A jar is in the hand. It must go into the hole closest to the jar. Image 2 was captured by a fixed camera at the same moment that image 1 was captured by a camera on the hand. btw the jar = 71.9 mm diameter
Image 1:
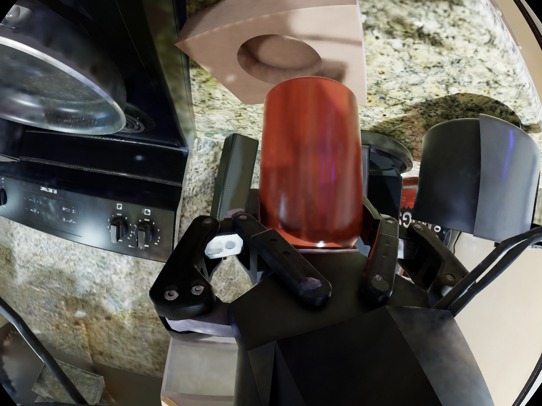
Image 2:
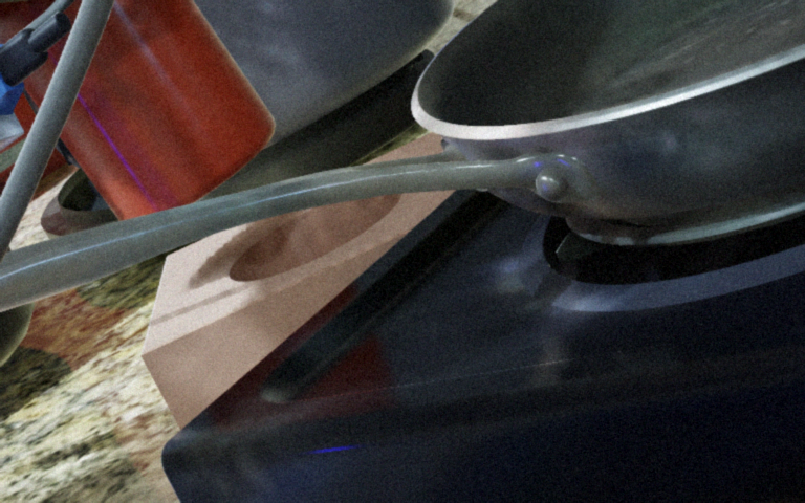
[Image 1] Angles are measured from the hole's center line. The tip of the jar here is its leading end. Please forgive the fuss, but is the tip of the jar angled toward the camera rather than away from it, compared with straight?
No
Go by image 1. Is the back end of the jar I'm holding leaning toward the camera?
Yes.
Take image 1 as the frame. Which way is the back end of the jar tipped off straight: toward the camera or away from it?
The back end is tipped toward the camera.
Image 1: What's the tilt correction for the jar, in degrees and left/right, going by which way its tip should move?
7.2° right
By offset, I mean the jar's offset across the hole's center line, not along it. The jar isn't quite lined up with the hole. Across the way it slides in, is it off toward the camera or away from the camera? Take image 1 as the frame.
toward
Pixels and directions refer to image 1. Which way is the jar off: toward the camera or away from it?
Toward the camera, 6.4 mm.
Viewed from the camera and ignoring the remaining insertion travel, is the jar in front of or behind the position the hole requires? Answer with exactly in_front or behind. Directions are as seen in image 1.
in_front
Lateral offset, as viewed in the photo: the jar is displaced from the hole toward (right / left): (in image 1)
Right
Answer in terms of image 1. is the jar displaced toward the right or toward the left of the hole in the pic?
toward the right
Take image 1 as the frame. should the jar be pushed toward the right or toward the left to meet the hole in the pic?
toward the left
